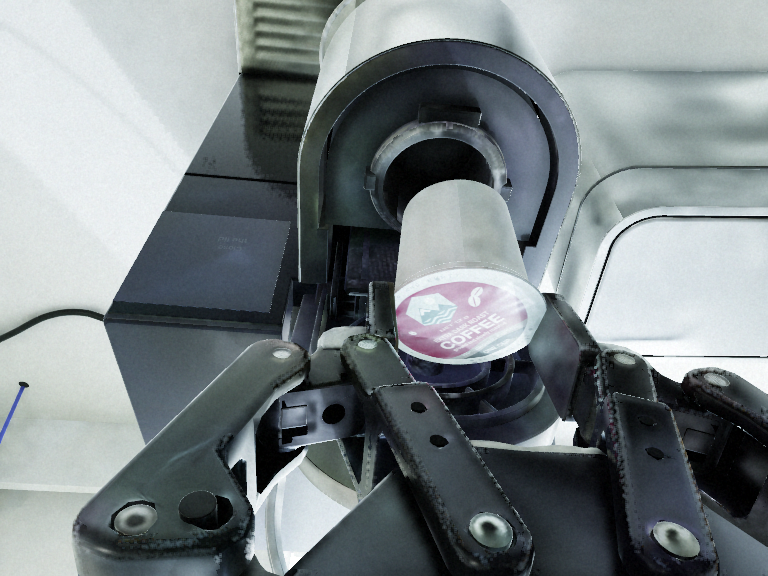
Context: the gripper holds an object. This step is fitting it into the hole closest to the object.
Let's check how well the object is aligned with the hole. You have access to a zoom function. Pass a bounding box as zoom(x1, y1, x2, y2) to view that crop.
zoom(190, 0, 610, 420)
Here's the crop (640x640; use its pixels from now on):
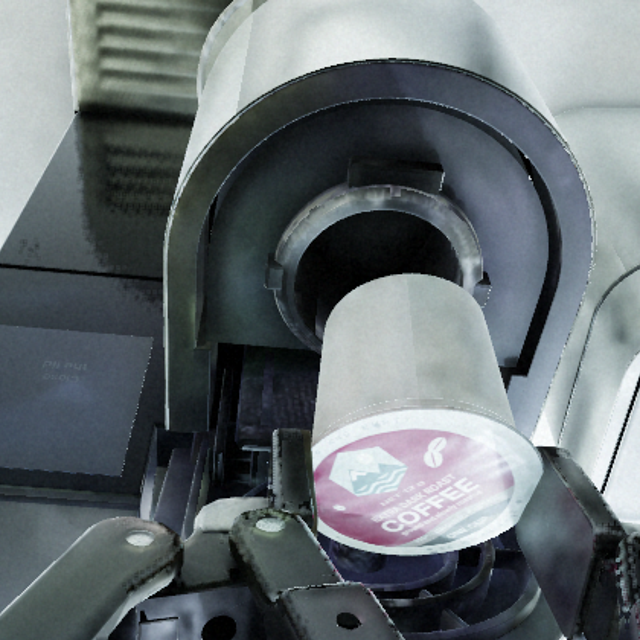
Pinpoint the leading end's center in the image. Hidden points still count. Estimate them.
(403, 334)
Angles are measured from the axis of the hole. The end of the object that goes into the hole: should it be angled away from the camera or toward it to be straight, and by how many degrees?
Away from the camera, 9.4°
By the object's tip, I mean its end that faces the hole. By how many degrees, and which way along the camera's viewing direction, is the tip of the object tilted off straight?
9.4° toward the camera
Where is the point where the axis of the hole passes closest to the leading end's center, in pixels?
(387, 369)
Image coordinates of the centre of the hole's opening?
(377, 288)
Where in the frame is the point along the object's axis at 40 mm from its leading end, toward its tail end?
(414, 471)
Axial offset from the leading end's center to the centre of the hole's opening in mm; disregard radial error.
36.9 mm
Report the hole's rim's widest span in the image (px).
170 px
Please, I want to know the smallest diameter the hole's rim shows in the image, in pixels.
144 px
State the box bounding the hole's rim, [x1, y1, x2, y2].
[295, 211, 462, 356]
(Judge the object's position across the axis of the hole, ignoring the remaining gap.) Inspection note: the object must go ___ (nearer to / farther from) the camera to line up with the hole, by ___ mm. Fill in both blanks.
Farther from, 9.6 mm
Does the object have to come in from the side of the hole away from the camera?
No
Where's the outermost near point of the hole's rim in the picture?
(367, 211)
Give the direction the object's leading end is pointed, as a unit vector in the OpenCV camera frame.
[0.03, -0.78, 0.63]
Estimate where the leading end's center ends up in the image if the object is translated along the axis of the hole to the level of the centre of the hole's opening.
(392, 254)
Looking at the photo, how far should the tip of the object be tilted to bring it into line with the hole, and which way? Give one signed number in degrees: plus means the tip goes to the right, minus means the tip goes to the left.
-2.4°
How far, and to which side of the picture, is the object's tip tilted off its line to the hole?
2.4° to the right
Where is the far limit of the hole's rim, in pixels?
(387, 356)
